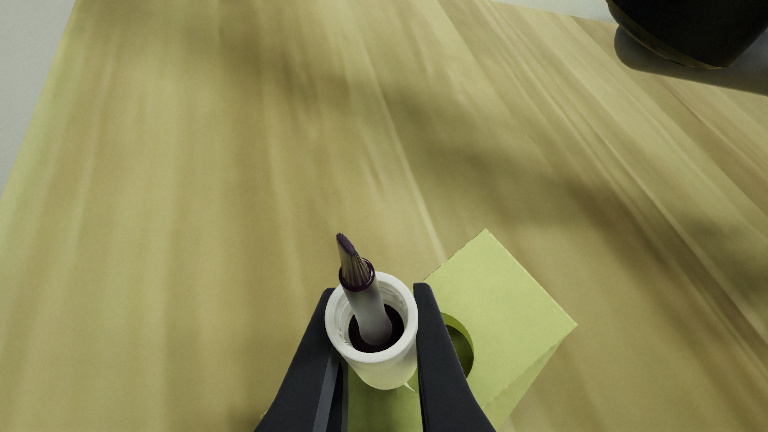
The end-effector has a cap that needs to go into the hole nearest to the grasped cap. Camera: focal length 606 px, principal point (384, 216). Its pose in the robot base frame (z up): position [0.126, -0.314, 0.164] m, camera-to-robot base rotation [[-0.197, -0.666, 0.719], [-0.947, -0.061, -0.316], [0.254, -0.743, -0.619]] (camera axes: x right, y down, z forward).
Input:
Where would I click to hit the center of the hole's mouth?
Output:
(432, 352)

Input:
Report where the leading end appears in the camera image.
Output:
(385, 356)

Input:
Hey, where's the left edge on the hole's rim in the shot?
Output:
(390, 353)

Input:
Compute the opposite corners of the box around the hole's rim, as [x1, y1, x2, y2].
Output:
[391, 311, 473, 395]

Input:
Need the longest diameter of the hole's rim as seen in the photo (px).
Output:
85 px

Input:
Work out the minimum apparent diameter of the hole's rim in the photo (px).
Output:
83 px

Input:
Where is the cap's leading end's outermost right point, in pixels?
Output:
(418, 356)

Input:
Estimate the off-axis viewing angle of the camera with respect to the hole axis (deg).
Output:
7°

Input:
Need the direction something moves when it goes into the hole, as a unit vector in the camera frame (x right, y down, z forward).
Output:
[0.14, 0.32, 0.94]

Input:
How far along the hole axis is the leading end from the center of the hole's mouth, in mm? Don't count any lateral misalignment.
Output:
Hard to tell when looking along the axis: probably 0 to 11 mm. A side view would help.

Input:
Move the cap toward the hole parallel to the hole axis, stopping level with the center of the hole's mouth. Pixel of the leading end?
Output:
(387, 357)

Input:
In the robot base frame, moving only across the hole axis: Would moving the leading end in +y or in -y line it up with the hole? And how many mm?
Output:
-y, 10 mm

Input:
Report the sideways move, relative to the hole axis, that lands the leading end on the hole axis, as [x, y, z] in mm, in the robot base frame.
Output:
[-2.0, -9.9, 4.5]

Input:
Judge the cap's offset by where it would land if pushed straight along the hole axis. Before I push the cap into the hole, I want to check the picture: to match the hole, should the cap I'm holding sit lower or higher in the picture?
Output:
higher

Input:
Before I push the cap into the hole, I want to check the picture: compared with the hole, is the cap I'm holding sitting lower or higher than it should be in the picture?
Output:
lower

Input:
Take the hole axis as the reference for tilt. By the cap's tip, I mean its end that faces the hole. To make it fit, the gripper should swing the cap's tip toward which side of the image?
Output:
Right

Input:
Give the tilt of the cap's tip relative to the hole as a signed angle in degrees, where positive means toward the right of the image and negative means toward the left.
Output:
-4°

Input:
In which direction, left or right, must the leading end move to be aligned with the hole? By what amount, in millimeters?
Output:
Right, 11 mm

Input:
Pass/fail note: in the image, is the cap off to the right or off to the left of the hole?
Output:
Off to the left

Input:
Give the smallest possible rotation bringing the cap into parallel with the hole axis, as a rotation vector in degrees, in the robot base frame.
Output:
[-5, -4, 0]

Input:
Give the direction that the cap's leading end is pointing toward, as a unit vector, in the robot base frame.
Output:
[0.38, -0.38, -0.84]

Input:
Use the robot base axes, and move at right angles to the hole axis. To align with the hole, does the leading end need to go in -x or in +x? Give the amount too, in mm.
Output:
-x, 2 mm

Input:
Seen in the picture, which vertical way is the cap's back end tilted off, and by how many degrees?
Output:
Up, 4°

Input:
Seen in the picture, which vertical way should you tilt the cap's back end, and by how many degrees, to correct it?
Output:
Down, 4°
